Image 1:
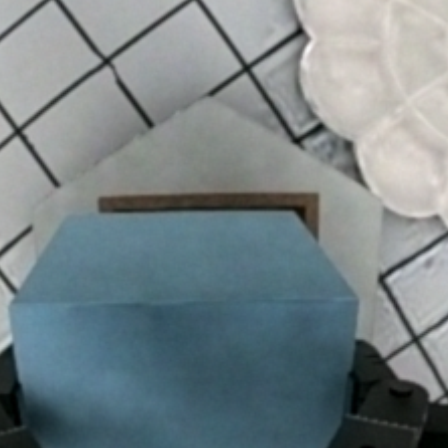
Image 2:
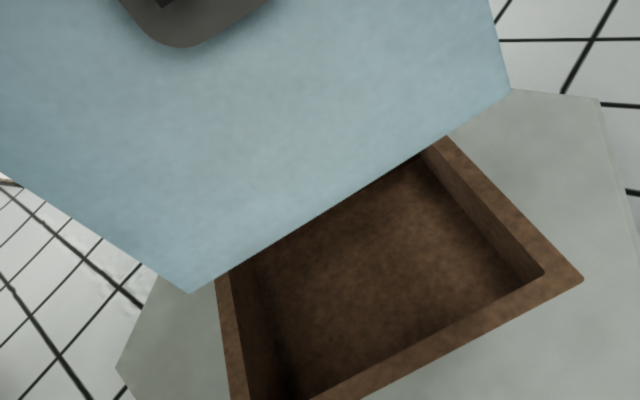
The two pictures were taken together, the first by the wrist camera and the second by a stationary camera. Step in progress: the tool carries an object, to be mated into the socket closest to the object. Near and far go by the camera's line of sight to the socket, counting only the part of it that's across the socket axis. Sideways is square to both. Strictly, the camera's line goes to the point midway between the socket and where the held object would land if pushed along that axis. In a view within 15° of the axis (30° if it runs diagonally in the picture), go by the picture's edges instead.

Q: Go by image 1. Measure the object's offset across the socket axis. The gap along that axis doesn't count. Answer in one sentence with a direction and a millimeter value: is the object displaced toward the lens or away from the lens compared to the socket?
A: It is displaced 8.1 mm toward the lens.

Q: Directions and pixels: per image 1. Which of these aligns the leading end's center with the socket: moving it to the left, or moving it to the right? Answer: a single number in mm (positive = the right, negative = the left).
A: +10.7

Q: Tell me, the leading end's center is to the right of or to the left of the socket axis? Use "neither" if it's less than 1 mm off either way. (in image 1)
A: left

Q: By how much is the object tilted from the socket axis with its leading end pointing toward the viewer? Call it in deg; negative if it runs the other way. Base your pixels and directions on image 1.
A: +4

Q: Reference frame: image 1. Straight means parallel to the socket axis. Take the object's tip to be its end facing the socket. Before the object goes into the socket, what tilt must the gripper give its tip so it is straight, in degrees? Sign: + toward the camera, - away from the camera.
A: -4°

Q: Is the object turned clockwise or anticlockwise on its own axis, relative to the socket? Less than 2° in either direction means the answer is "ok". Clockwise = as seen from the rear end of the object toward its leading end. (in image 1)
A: ok
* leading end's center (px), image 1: (182, 314)
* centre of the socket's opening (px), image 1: (210, 299)
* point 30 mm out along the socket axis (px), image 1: (215, 327)
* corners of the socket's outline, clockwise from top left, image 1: (110, 209), (306, 205), (299, 379), (122, 384)
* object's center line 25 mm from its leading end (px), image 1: (183, 350)
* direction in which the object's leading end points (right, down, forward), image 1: [-0.03, -0.40, 0.91]
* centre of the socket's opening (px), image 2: (343, 239)
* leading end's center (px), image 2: (297, 110)
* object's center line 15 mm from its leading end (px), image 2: (263, 62)
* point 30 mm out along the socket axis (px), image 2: (295, 169)
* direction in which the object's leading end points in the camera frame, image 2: [0.47, 0.57, 0.67]
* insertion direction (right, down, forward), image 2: [0.41, 0.61, 0.67]
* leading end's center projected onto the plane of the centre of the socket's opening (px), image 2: (352, 201)
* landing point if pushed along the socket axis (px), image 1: (181, 282)

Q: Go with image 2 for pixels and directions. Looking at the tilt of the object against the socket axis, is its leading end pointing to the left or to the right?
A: right

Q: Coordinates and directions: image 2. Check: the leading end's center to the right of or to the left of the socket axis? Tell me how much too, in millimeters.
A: right, 8.2 mm

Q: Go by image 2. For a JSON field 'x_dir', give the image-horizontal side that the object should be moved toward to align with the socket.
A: left
